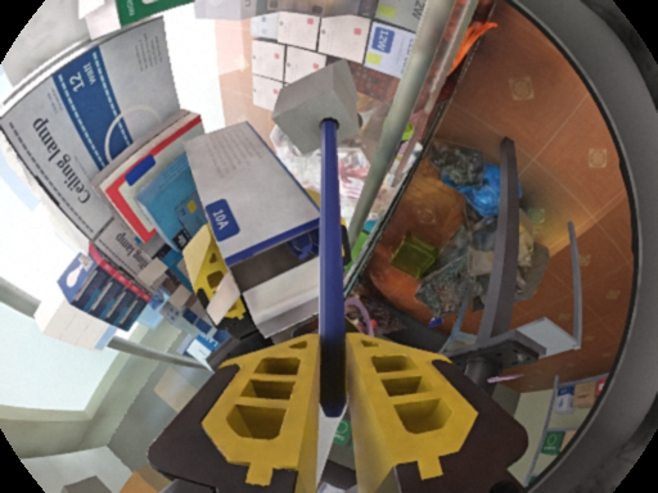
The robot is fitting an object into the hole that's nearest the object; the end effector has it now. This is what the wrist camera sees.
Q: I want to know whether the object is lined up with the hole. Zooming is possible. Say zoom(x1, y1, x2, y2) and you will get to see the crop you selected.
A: zoom(260, 90, 390, 220)
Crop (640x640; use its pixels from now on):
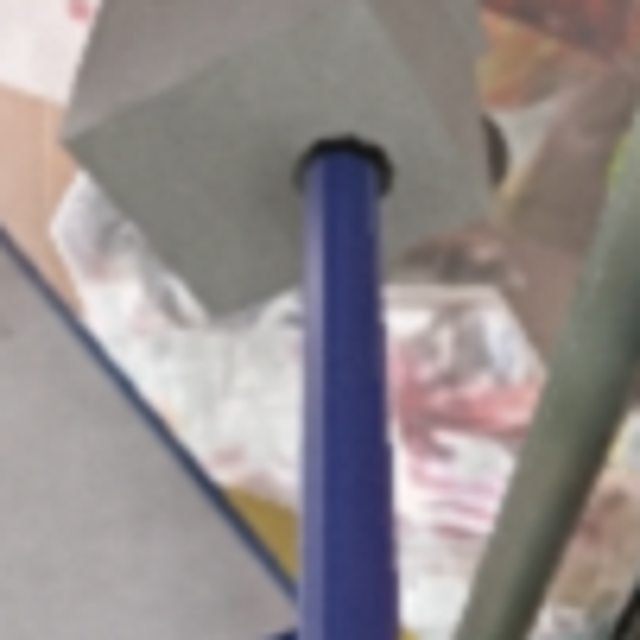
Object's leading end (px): (341, 177)
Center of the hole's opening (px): (343, 175)
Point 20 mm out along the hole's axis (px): (341, 290)
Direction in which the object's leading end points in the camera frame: [-0.01, -0.94, 0.35]
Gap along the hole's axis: 1 mm
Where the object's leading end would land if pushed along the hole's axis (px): (341, 173)
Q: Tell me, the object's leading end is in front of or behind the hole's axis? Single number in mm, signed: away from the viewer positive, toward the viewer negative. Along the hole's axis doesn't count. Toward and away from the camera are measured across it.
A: 0
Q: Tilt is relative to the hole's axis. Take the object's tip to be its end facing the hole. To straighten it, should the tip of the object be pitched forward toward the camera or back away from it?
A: The tip should be pitched back away from the camera.
